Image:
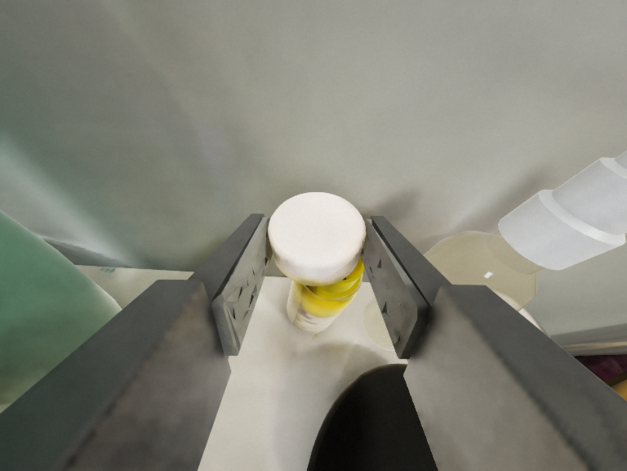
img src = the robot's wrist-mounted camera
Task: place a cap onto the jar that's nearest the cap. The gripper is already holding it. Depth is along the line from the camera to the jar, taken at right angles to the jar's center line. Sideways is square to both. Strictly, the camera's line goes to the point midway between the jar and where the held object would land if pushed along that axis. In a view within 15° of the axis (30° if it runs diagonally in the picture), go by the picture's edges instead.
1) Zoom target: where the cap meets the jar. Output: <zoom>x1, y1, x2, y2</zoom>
<zoom>210, 180, 400, 370</zoom>
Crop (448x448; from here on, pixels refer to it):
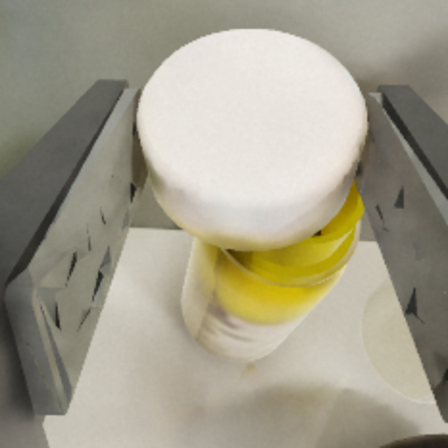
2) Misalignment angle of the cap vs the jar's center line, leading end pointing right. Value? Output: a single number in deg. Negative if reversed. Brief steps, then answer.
Leading end at (250, 159)
10 mm back along its center line: (251, 119)
If it were straight, that would be at (264, 119)
The difference has a component of 11.4 px left
At about 7.14 px/mm, that's 11.4 / 7.14 = 1.6 mm
Its tail end leans asin(1.6 / 10) = 9° that way, so its leading end points right
Answer: +9
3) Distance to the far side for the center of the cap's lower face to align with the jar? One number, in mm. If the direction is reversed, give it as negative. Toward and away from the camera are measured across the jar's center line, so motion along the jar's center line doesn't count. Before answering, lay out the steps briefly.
Leading end at (250, 159), jar at (300, 180)
Gap along the axis ≈ 13.2 mm
Pushed straight on, it lands at (236, 201)
Its miss has a component of 45.4 px to the near side
Scale that way ≈ 4.56 px/mm
Offset = 45.4 / 4.56 = 10.0 mm
Answer: +10.0
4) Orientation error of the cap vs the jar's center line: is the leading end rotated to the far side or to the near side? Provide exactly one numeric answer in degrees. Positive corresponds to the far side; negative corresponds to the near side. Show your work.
Leading end at (250, 159)
10 mm back along its center line: (251, 119)
If it were straight, that would be at (264, 119)
The difference has a component of 3.7 px to the near side
At about 5.45 px/mm, that's 3.7 / 5.45 = 0.7 mm
Its tail end leans asin(0.7 / 10) = 4° that way, so its leading end points to the far side
Answer: +4
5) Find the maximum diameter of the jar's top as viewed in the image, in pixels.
138
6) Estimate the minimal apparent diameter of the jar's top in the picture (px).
111
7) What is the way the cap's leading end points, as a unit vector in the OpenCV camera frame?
[-0.01, 0.61, 0.79]
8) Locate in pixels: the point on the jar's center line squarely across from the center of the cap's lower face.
(322, 138)
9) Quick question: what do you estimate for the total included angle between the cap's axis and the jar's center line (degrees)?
10
